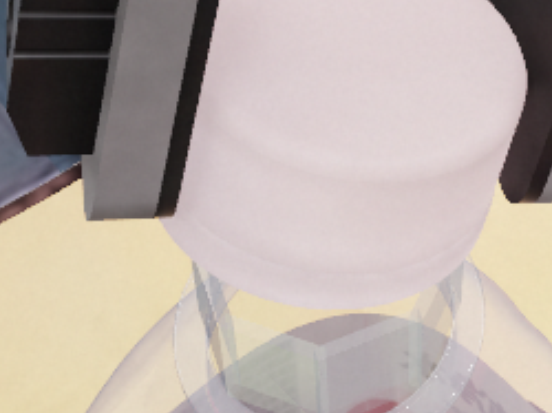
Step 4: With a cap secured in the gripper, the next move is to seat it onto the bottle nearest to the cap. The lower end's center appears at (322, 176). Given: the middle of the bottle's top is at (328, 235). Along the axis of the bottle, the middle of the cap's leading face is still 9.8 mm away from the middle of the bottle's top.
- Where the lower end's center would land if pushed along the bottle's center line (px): (324, 234)
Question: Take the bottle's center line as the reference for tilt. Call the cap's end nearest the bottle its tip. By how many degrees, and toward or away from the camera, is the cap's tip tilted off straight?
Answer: 9 degrees, toward the camera.
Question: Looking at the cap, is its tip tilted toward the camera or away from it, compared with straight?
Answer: toward
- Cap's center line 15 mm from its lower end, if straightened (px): (319, 77)
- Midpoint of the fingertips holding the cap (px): (346, 90)
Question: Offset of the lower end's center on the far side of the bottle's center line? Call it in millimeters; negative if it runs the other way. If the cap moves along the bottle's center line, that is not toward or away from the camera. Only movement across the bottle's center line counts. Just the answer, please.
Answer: 0.1
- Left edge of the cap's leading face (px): (145, 165)
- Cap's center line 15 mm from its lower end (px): (355, 58)
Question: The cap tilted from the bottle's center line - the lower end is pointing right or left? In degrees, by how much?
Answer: Left, 13 degrees
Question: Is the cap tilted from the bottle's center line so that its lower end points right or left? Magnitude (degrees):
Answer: Left, 13 degrees
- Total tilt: 16 degrees
